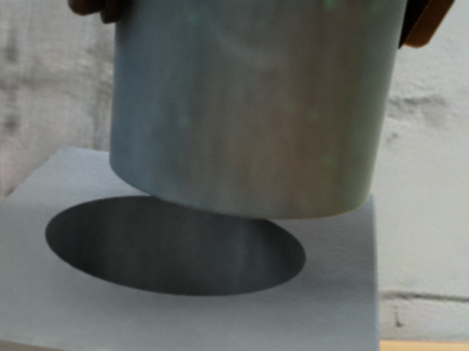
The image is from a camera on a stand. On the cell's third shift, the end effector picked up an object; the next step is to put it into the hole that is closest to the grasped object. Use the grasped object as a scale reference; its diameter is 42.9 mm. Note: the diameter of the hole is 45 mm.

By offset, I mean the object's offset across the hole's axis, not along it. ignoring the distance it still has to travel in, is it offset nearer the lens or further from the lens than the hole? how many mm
nearer the lens, 2.6 mm
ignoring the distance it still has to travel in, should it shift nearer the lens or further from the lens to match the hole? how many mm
further from the lens, 2.6 mm
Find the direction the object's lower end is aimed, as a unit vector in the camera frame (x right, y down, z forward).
[-0.13, 0.85, 0.50]
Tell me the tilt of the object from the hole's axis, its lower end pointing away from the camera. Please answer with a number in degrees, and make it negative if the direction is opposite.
-1
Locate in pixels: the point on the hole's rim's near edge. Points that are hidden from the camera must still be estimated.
[169, 294]
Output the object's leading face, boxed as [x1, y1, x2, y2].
[109, 138, 368, 220]
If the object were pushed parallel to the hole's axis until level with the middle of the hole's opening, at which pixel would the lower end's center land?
[231, 252]
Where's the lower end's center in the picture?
[240, 175]
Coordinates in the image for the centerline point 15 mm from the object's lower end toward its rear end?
[252, 81]
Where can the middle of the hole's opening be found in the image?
[178, 240]
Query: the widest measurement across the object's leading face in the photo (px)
262 px
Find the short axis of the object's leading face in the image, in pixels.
74 px
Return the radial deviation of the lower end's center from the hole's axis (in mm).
9.8 mm
